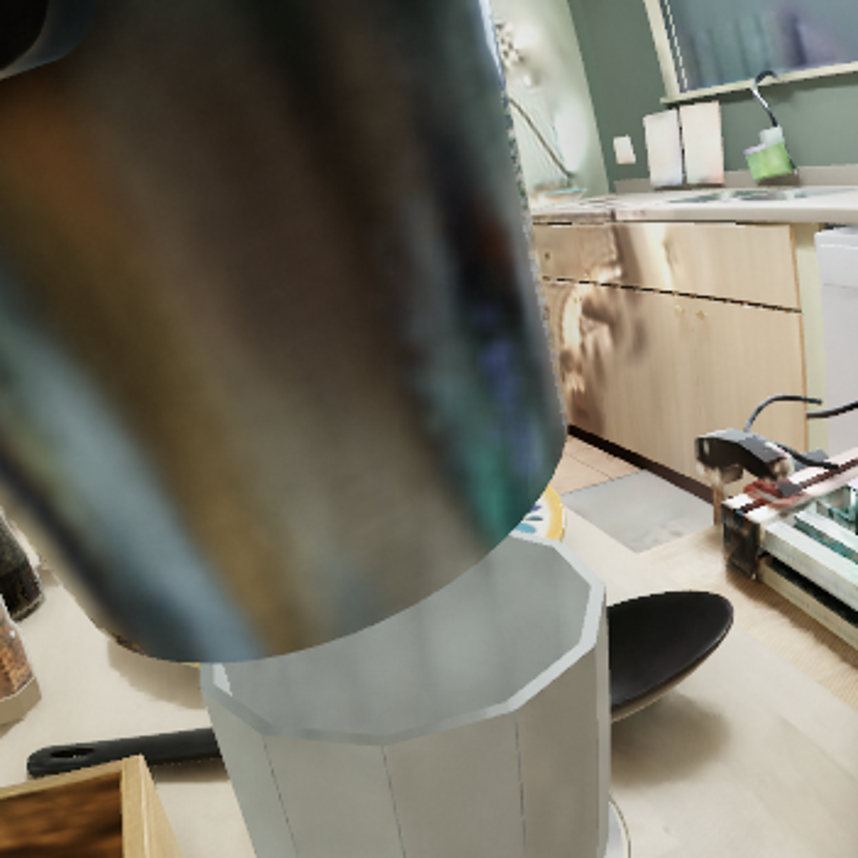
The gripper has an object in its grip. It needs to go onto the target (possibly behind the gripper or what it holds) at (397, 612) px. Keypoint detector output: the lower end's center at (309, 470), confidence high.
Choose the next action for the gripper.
Tilt the object's top 10 degrees right and 11 degrees to the far side, pivoting on its lower end. Move the object 5 mm right and 1 mm to the far side. Then slide it straight on.

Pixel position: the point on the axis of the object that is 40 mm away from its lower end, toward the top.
(111, 51)

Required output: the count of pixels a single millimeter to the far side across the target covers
4.9

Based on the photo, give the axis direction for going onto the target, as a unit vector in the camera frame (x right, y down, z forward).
[0.23, 0.93, 0.29]

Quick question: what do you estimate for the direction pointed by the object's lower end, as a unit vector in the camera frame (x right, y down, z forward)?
[0.40, 0.81, 0.44]

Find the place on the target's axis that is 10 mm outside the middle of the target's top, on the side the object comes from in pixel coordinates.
(380, 522)

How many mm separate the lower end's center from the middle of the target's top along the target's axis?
17 mm

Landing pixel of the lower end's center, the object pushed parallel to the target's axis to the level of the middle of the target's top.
(345, 631)

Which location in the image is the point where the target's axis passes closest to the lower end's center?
(366, 453)
